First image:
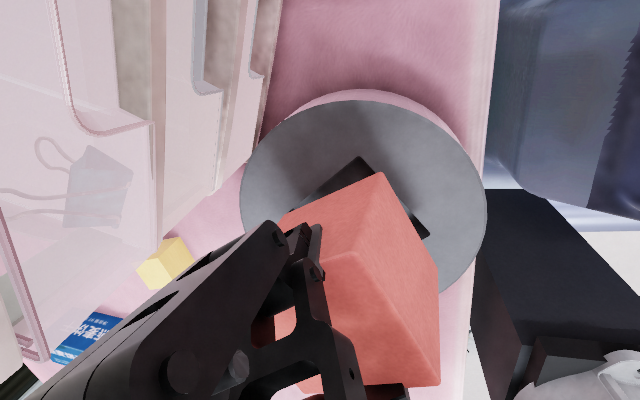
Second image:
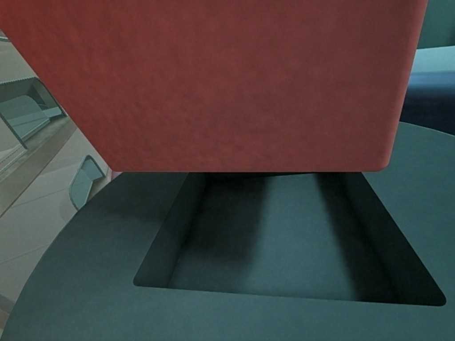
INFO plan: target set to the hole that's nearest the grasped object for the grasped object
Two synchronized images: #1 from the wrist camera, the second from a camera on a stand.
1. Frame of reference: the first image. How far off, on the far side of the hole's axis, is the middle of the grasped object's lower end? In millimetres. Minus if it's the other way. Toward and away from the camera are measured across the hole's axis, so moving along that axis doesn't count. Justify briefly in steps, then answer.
The first image: leading end at (357, 240), hole at (353, 225)
The second image: leading end at (245, 110), hole at (262, 192)
Let g be the gap along the axis, d the offset away from the first image's camera, and s the offset to the right in the first image
s ≈ 4.4 mm
In the first image it looks 8.2 mm out along the axis: 0.55 g + 0.83 d - 0.02 s = 8.2
In the second image it looks 29.8 mm out along the axis: 0.76 g - 0.53 d + 0.37 s = 29.8
Solving: g = 30.1 mm, d = -10.0 mm
Final answer: -10.0
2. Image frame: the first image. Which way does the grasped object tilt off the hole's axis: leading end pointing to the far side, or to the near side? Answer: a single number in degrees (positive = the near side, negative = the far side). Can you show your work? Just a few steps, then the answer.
If it were straight, the grasped object would be seen about 36° from end-on
It's seen about 37° from end-on
Its back end leans 37 - 36 = 1° to the far side, so its leading end points to the near side
Final answer: 1
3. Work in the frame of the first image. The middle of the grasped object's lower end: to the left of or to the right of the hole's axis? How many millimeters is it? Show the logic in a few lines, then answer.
Leading end at (357, 240), hole at (353, 225)
Gap along the axis ≈ 30.1 mm
Pushed straight in, it lands at (361, 215)
Its miss has a component of 6.3 px right
Scale that way ≈ 1.44 px/mm
Offset = 6.3 / 1.44 = 4.4 mm
Final answer: 4.4 mm right
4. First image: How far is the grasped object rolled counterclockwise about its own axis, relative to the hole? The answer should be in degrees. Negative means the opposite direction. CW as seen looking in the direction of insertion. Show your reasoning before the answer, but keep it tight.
Across its leading end, its midline runs from (327, 194) to (384, 282)
Matched to the hole, that would run from (319, 199) to (393, 279)
So it's rolled about 11° clockwise
Final answer: -11
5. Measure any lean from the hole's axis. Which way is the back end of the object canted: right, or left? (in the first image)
It's canted left.
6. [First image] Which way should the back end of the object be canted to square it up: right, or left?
It should be canted right.
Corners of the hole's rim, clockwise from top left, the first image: (280, 218), (358, 154), (431, 234), (348, 282)
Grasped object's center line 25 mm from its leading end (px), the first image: (348, 267)
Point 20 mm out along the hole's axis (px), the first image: (349, 242)
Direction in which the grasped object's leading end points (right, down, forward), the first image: [0.30, -0.47, 0.83]
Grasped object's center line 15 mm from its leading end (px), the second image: (235, 65)
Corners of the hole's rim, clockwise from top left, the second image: (198, 153), (338, 138), (452, 306), (128, 288)
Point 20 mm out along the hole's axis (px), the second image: (256, 147)
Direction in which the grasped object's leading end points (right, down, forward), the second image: [0.27, 0.76, 0.59]
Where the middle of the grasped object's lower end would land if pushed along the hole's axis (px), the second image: (255, 177)
